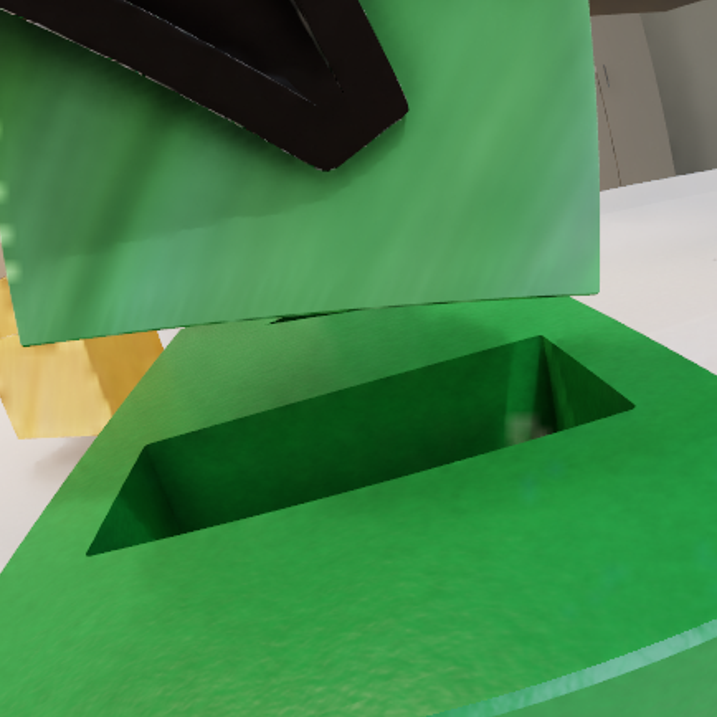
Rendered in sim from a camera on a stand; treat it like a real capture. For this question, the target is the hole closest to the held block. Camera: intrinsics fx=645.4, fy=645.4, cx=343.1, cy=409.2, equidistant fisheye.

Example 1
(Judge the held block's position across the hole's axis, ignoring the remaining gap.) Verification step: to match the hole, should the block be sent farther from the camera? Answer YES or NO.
NO
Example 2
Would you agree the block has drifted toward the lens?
No
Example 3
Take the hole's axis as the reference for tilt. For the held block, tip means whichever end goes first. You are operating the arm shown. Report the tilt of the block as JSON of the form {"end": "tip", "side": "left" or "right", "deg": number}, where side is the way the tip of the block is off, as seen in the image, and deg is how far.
{"end": "tip", "side": "left", "deg": 11}
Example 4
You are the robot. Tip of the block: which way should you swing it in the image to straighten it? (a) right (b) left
a
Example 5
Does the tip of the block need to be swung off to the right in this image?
Yes.
